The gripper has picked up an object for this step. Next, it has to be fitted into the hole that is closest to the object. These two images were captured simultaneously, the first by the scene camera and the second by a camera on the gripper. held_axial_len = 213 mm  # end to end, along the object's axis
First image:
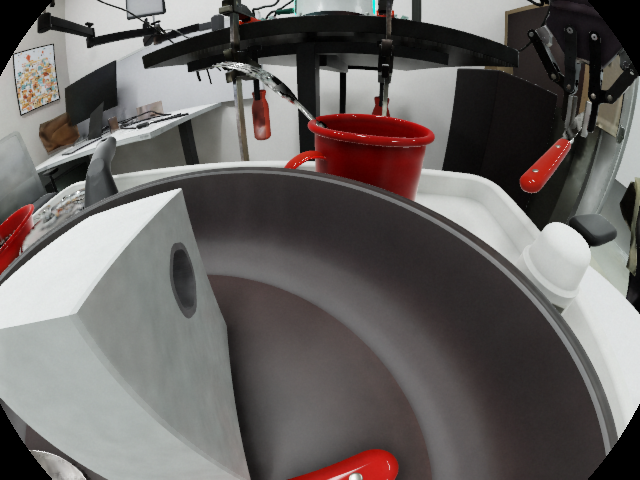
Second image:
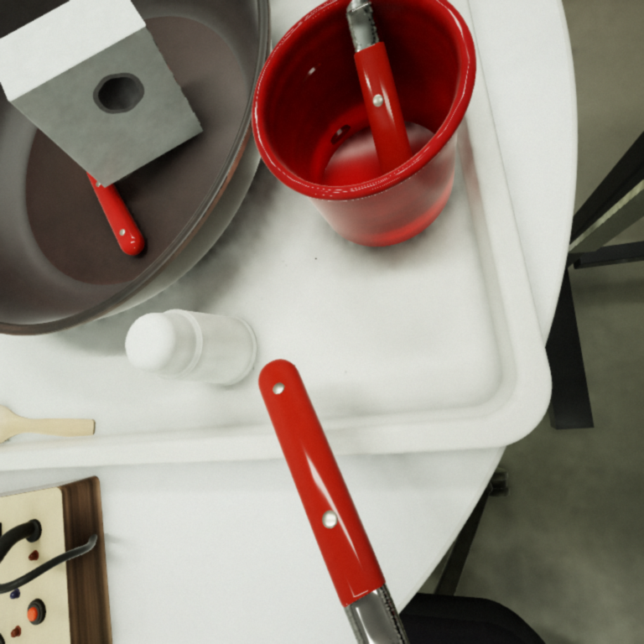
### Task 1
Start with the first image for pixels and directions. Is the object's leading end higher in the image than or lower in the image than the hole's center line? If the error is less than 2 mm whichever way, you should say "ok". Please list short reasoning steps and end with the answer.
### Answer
Leading end at (525, 188), hole at (184, 278)
Gap along the axis ≈ 189.8 mm
Pushed straight in, it lands at (182, 270)
Its miss has a component of 8.3 px up in the image
Scale that way ≈ 3.22 px/mm
Offset = 8.3 / 3.22 = 2.6 mm
=> Higher
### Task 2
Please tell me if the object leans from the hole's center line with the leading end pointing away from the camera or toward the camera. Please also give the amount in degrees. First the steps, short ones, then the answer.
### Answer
Leading end at (525, 188)
50 mm back along its center line: (551, 159)
If it were straight, that would be at (547, 183)
The difference has a component of 11.1 px toward the camera
At about 1.04 px/mm, that's 11.1 / 1.04 = 10.7 mm
Its rear end leans asin(10.7 / 50) = 12° that way, so its leading end points away from the camera
=> 12 degrees away
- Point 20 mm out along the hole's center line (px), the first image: (244, 263)
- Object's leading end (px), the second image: (272, 363)
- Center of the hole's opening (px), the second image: (119, 93)
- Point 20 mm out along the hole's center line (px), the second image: (131, 115)
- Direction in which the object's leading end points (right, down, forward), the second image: [-0.38, -0.66, 0.64]
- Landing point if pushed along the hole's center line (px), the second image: (118, 89)
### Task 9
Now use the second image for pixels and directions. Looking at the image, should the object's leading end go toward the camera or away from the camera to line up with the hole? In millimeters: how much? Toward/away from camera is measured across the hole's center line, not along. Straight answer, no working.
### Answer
2.5 mm away
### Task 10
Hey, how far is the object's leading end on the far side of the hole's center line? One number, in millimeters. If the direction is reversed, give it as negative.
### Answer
-2.5
